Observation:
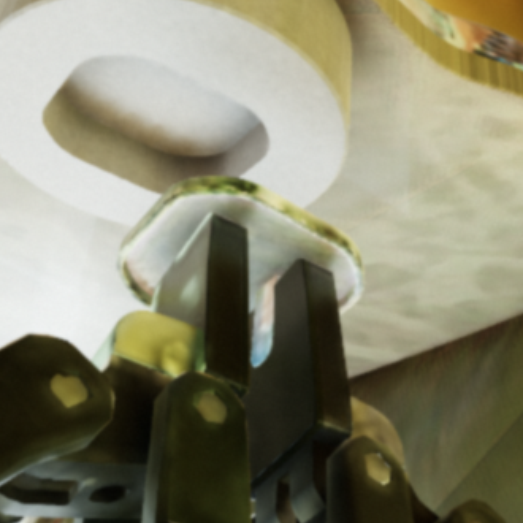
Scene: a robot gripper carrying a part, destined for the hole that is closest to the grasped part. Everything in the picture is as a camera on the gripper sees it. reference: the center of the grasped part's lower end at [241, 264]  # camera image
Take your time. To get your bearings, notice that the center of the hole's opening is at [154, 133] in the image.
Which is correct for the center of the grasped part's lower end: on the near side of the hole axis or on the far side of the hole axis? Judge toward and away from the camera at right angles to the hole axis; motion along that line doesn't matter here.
near side
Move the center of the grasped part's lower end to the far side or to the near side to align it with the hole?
far side
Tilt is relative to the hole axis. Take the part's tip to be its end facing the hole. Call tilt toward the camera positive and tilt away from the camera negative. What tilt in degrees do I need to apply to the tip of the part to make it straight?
+14°
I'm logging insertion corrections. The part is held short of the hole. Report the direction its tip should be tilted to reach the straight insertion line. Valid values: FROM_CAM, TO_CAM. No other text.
TO_CAM
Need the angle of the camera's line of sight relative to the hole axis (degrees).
53°
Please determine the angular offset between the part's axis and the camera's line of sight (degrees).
47°
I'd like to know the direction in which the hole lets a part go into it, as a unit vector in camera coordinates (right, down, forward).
[0.13, -0.79, 0.59]
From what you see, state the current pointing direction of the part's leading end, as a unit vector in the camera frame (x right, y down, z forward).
[0.10, -0.63, 0.77]
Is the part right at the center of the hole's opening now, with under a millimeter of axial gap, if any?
no
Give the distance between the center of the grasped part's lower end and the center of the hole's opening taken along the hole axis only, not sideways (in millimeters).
29 mm
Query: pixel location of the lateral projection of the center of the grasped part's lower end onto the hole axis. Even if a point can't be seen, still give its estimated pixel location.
[127, 256]
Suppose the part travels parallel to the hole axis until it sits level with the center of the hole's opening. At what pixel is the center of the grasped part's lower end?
[257, 137]
